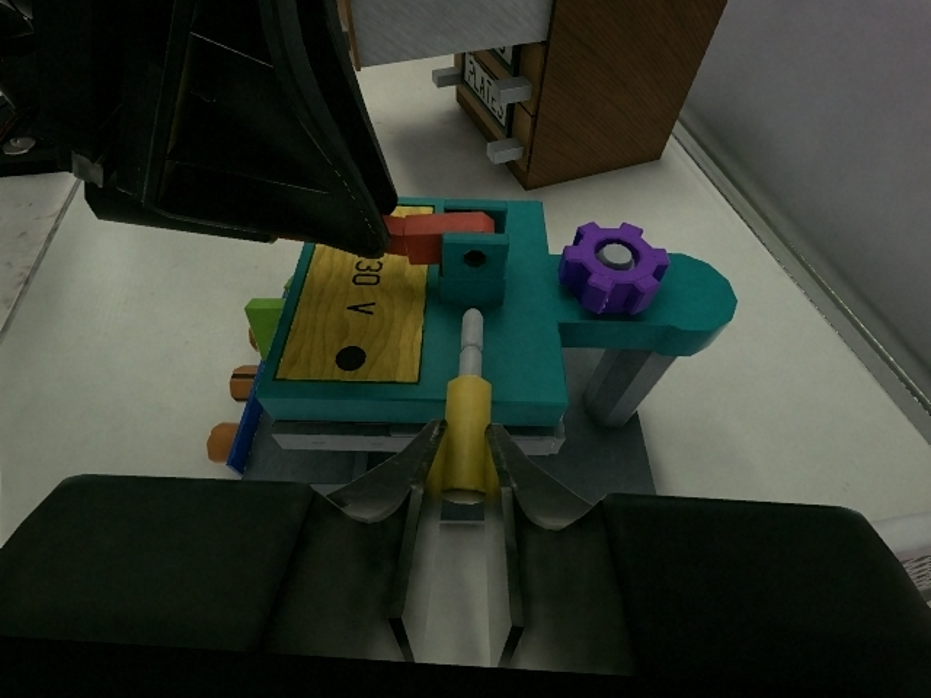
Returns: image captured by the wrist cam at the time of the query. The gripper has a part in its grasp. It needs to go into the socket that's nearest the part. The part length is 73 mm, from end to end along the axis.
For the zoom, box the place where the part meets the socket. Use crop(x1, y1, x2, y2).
crop(390, 220, 550, 380)
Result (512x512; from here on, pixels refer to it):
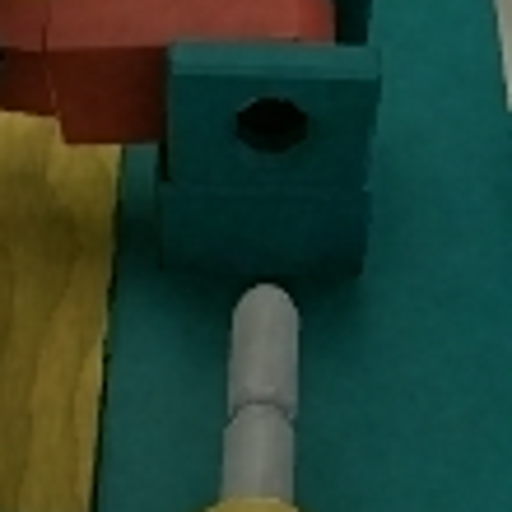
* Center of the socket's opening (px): x=271, y=133
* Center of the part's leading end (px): x=267, y=297
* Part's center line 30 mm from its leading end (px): x=256, y=502
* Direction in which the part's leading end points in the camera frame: [0.05, -0.82, 0.58]
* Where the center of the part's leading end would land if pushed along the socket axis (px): x=271, y=144
